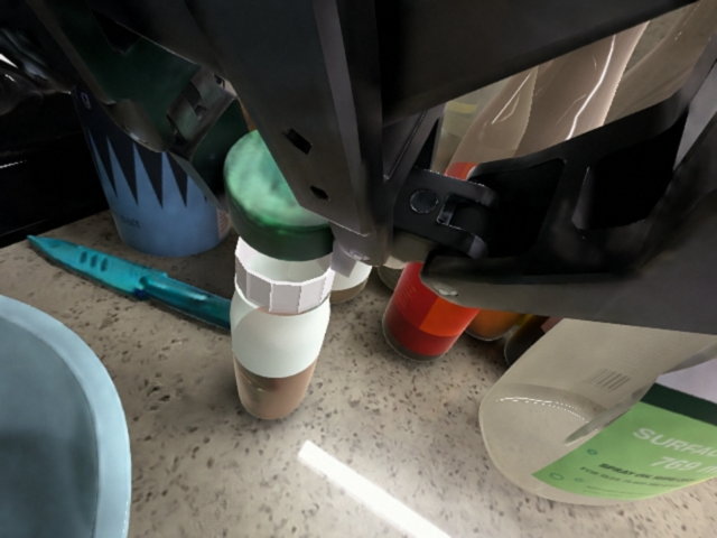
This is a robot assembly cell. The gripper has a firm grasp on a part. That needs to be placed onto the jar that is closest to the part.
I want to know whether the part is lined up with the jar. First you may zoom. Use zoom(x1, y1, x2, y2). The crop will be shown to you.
zoom(150, 130, 360, 340)
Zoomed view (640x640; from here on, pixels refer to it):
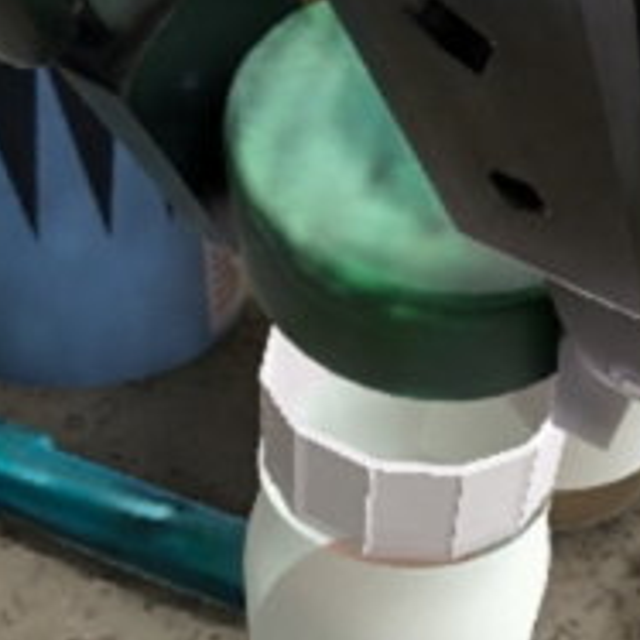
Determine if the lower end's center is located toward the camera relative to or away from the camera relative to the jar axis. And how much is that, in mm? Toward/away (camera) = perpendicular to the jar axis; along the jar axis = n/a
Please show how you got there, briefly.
Lower end at x=442, y=239, jar at x=424, y=365
Gap along the axis ≈ 15.2 mm
Pushed straight on, it lands at x=430, y=346
Its miss has a component of 19.7 px away from the camera
Scale that way ≈ 5.26 px/mm
Offset = 19.7 / 5.26 = 3.7 mm
=> away, 3.7 mm
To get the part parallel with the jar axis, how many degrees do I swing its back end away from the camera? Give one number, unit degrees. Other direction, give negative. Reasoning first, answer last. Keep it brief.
If it were straight, the part would be seen about 58° from end-on
It's seen about 38° from end-on
Its back end leans 58 - 38 = 20° toward the camera, so its lower end points away from the camera
=> +20
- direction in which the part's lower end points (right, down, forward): [-0.25, 0.45, 0.86]
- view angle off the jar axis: 50°
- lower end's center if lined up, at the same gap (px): x=436, y=257
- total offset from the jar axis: 3.8 mm
